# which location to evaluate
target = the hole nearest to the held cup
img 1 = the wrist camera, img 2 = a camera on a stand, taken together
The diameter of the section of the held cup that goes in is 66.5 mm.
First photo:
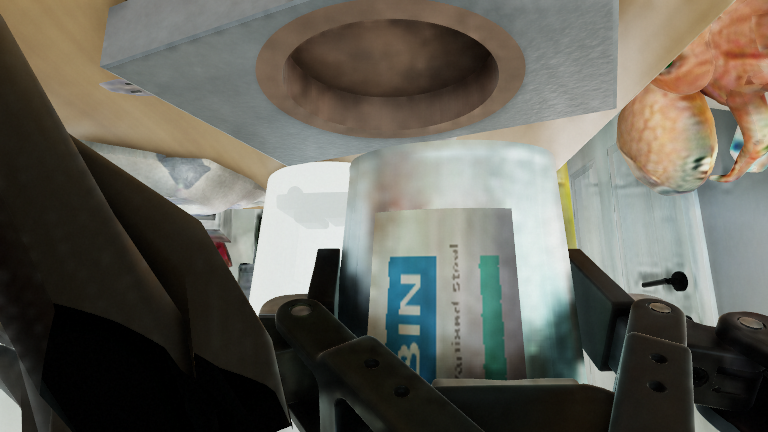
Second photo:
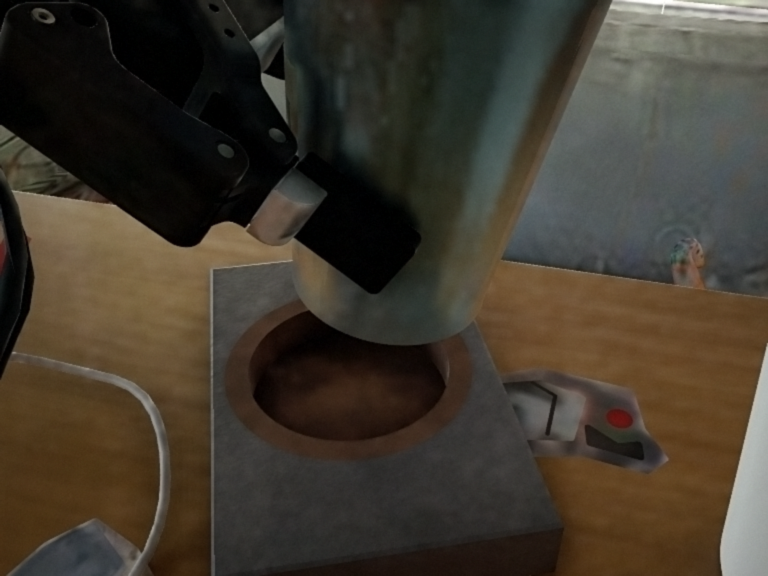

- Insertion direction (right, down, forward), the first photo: [0.00, -0.97, 0.25]
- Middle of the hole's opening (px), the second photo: [349, 364]
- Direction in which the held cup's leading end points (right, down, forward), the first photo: [-0.01, -1.00, 0.10]
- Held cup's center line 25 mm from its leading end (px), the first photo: [451, 241]
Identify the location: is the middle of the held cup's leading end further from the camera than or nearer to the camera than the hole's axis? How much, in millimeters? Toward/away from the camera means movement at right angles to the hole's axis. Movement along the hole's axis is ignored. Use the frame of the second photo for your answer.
16.1 mm further
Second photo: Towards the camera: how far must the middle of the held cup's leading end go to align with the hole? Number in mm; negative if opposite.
+16.1
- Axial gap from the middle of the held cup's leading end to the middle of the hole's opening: 23.1 mm
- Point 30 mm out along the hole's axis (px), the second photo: [346, 293]
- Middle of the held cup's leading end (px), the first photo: [449, 164]
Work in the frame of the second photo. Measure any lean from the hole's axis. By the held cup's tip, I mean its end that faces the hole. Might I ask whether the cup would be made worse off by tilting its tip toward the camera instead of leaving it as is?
No
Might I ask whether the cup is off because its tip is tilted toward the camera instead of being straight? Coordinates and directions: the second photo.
No
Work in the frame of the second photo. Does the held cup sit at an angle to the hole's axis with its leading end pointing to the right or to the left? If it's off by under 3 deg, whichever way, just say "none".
Left
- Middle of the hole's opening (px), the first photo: [390, 86]
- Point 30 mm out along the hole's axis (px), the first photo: [390, 176]
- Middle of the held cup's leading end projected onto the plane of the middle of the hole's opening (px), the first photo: [447, 99]
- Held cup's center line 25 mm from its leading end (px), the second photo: [400, 217]
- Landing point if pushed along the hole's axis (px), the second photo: [389, 332]
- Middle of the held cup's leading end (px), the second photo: [388, 279]
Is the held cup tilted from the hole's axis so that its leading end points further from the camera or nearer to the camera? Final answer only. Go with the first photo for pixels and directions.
Nearer
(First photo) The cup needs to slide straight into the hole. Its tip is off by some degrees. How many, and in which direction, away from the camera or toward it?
9 degrees, toward the camera.
